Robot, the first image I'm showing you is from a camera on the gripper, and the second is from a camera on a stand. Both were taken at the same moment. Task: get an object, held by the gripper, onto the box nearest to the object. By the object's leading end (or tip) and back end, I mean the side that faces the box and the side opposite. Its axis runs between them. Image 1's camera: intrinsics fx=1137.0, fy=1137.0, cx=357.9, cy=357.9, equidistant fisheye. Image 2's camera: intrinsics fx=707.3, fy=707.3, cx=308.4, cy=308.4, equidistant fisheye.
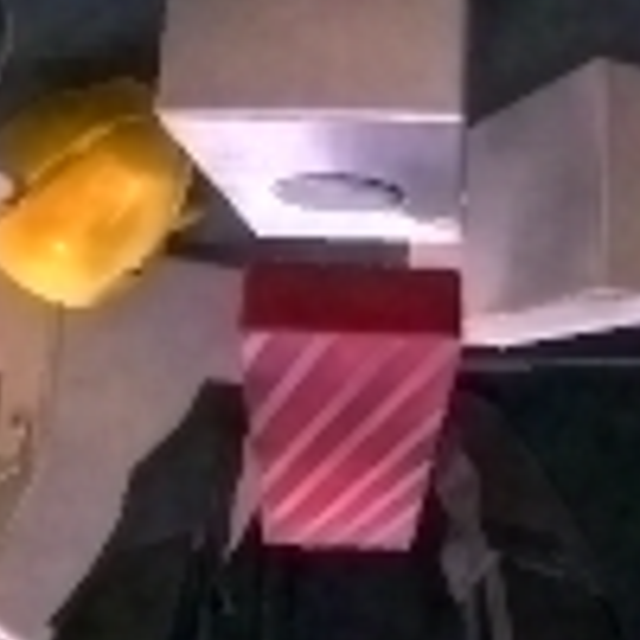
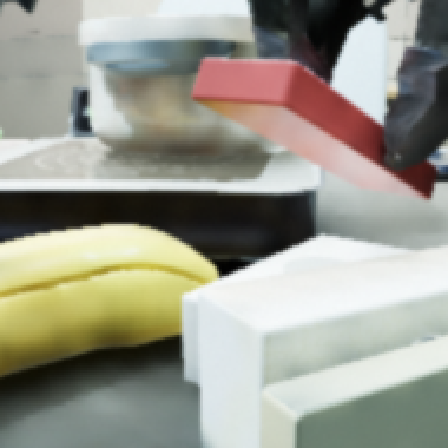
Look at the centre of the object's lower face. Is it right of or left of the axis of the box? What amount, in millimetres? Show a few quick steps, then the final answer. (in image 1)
Leading end at (344, 403), box at (338, 198)
Gap along the axis ≈ 28.9 mm
Pushed straight on, it lands at (354, 203)
Its miss has a component of 15.8 px right
Scale that way ≈ 6.98 px/mm
Offset = 15.8 / 6.98 = 2.3 mm
Answer: Right, 2.3 mm
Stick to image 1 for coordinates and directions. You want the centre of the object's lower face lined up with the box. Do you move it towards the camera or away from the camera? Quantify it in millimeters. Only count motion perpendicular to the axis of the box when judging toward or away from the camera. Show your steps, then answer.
Image 1: leading end at (344, 403), box at (338, 198)
Image 2: leading end at (327, 155), box at (320, 267)
Let g be the gap along the axis, d the offset away from image 1's camera, and s the offset to the right in image 1
s ≈ 2.3 mm
In image 1 it looks 28.7 mm out along the axis: 0.97 g + 0.23 d = 28.7
In image 2 it looks 0.5 mm across the axis (right is positive): -0.55 d + 0.84 s = 0.5
Solving: g = 29.0 mm, d = 2.6 mm
Answer: Towards, 2.6 mm
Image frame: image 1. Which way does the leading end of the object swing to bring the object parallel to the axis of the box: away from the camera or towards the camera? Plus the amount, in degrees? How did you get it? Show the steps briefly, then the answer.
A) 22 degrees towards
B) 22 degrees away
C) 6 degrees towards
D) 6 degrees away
If it were straight, the object would be seen about 87° from end-on
It's seen about 65° from end-on
Its back end leans 87 - 65 = 22° towards the camera, so its leading end points away from the camera
Answer: A
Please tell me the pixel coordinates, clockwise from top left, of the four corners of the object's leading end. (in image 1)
(242, 257), (464, 266), (411, 497), (266, 492)
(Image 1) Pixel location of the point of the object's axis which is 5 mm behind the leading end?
(343, 435)
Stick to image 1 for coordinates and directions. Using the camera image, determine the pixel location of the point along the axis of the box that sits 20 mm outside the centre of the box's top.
(331, 337)
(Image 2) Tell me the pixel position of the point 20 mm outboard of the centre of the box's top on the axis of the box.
(324, 189)
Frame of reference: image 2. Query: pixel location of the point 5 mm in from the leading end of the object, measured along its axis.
(333, 135)
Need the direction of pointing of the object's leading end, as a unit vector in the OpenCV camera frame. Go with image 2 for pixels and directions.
[-0.26, 0.97, 0.04]
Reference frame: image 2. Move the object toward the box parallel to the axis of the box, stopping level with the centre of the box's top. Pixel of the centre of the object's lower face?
(322, 271)
